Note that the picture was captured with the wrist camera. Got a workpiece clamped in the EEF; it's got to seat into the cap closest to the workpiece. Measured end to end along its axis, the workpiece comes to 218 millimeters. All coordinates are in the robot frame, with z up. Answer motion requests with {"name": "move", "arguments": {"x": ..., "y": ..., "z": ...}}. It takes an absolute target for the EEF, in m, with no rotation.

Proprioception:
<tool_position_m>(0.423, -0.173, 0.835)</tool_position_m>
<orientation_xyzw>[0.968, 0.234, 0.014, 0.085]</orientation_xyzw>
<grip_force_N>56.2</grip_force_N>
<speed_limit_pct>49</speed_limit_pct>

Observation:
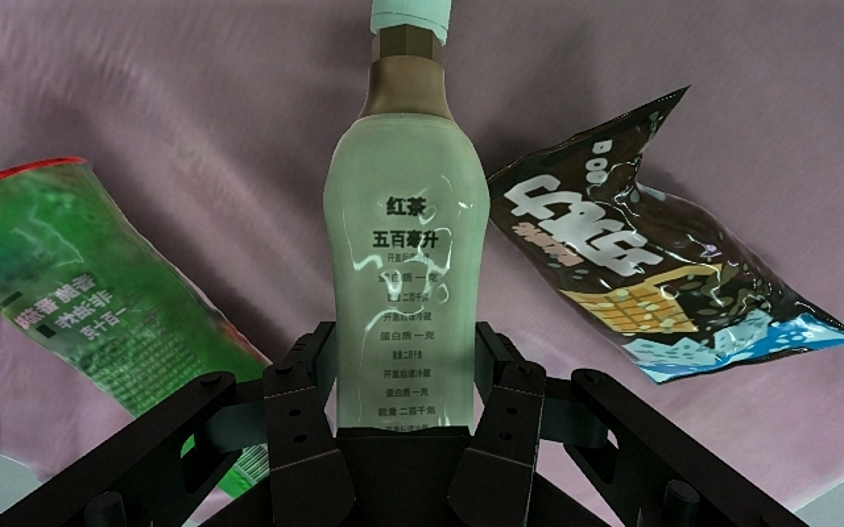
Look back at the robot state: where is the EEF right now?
(0.423, -0.173, 0.835)

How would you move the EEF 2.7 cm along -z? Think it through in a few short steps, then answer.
Now at (0.423, -0.173, 0.835)
Move by (0.000, 0.000, -0.027)
x: 0.423 + 0.000 = 0.423
y: -0.173 + 0.000 = -0.173
z: 0.835 - 0.027 = 0.808
=> {"name": "move", "arguments": {"x": 0.423, "y": -0.173, "z": 0.808}}
